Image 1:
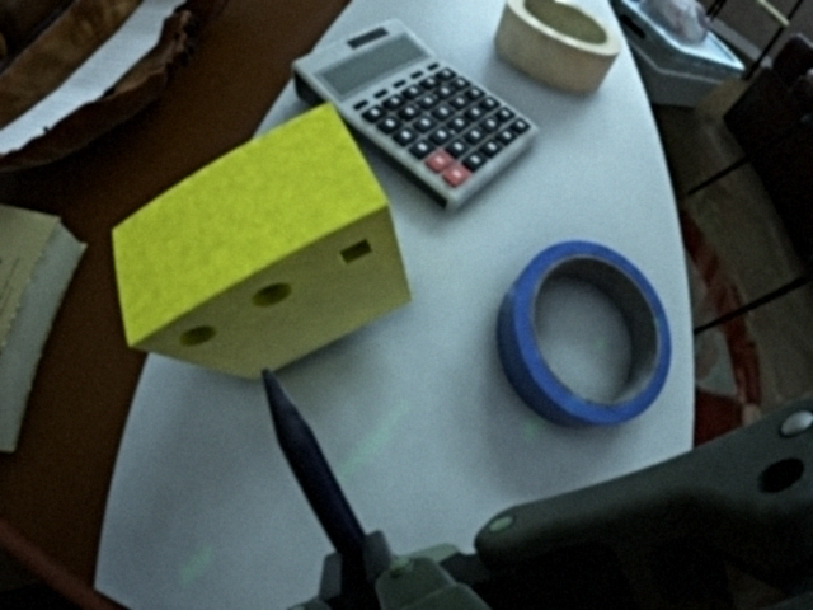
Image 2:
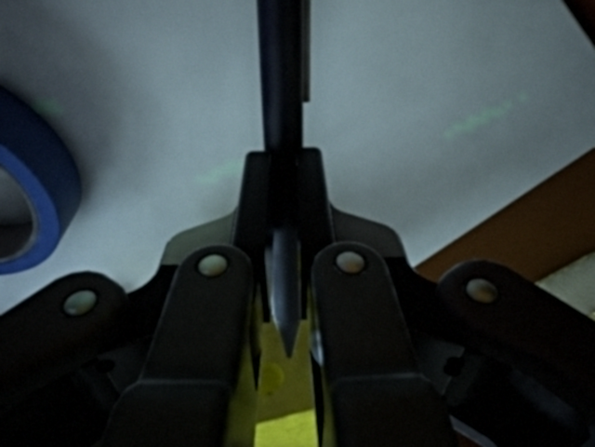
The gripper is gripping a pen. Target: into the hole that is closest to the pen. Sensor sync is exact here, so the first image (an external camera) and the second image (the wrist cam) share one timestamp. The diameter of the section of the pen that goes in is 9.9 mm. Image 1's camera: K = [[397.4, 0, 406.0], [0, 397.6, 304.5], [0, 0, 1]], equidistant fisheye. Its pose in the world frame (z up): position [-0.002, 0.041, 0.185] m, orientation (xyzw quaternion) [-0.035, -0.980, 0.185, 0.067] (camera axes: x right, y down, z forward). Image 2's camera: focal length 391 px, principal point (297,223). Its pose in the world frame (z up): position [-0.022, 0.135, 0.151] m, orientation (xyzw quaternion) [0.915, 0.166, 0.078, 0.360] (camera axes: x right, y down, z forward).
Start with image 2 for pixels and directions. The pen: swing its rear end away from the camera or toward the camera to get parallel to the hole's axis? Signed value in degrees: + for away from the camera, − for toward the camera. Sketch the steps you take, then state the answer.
Leading end at (289,355)
50 mm back along its center line: (286,229)
If it were straight, that would be at (286,257)
The difference has a component of 32.3 px away from the camera
At about 2.7 px/mm, that's 32.3 / 2.7 = 12.0 mm
Its rear end leans asin(12.0 / 50) = 14° that way, so its leading end points toward the camera
So: -14
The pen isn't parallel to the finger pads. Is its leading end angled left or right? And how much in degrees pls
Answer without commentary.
0°
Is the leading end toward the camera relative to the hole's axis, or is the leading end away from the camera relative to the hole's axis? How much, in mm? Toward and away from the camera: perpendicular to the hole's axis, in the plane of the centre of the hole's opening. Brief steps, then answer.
Image 2: leading end at (289,355), hole at (266,377)
Image 1: leading end at (264,368), hole at (271,295)
Let g be the gap along the axis, d the offset away from image 2's camera, and s the offset to the right in image 2
s ≈ 8.7 mm
In image 2 it looks 5.8 mm out along the axis: 0.43 g + 0.9 d - 0.06 s = 5.8
In image 1 it looks 16.9 mm out along the axis: 0.9 g + 0.43 d + 0.05 s = 16.9
Solving: g = 19.4 mm, d = -2.2 mm
So: Toward, 2.2 mm
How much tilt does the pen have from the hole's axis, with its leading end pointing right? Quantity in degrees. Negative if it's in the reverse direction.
-1
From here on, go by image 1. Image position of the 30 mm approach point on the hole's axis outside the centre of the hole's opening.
(311,394)
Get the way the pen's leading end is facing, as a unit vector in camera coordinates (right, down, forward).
[-0.40, -0.91, 0.05]
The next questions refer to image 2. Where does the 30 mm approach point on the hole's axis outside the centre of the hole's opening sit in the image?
(261,335)
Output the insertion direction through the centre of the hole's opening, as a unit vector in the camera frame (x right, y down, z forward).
[0.00, 0.73, 0.68]
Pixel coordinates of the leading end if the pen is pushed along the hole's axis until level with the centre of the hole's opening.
(290,381)
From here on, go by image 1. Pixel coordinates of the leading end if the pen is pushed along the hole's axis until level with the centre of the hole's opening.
(241,305)
